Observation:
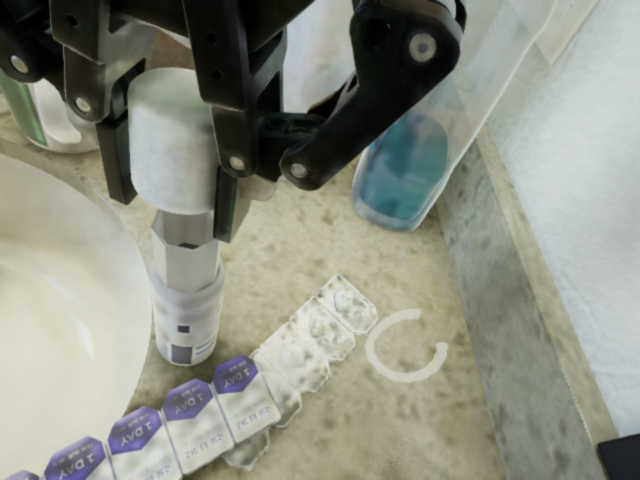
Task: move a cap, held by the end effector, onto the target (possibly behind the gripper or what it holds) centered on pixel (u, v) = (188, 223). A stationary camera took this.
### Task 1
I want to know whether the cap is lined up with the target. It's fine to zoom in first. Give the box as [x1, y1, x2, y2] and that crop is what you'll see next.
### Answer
[0, 60, 280, 340]
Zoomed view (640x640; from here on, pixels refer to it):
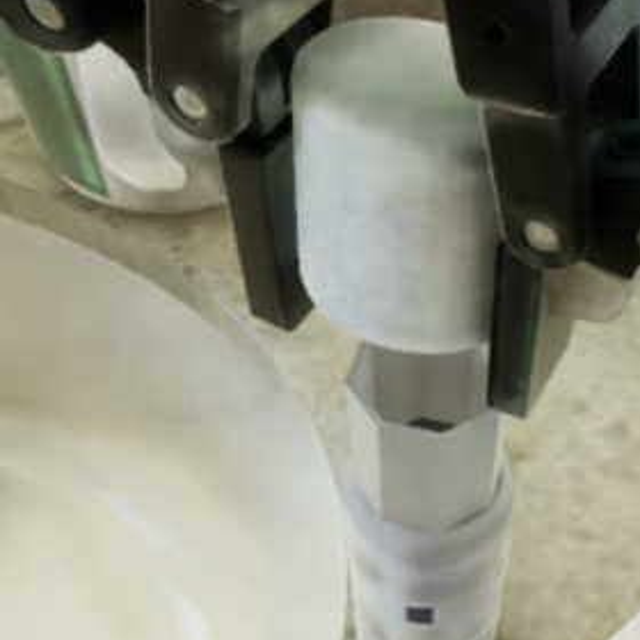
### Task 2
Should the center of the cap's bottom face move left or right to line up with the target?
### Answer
right
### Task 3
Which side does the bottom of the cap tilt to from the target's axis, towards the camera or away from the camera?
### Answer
towards
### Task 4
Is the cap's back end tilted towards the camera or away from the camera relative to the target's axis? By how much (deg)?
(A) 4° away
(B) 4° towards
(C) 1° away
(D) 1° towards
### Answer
A
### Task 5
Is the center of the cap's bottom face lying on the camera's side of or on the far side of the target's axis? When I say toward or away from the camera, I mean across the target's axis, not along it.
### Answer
camera's side
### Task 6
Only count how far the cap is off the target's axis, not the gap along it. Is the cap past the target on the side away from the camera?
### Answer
No
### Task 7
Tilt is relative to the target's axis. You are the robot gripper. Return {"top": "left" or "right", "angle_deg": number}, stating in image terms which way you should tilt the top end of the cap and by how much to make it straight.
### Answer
{"top": "left", "angle_deg": 2}
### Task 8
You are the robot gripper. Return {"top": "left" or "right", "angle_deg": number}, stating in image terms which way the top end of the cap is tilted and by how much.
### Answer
{"top": "right", "angle_deg": 2}
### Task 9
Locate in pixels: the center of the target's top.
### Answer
(431, 373)
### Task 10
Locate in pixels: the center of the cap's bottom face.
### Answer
(418, 281)
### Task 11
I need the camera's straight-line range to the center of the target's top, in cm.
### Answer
19.2 cm
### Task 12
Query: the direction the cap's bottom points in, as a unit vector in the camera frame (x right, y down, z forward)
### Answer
[-0.27, 0.65, 0.71]
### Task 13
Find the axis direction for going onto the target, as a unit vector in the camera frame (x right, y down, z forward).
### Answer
[-0.24, 0.59, 0.77]
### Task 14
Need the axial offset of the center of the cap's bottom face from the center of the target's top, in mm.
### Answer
28.3 mm
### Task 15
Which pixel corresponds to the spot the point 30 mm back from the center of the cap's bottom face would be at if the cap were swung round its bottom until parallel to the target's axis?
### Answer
(419, 130)
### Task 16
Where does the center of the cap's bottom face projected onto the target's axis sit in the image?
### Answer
(433, 266)
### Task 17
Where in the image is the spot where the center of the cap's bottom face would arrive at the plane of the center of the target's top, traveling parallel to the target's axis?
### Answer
(418, 389)
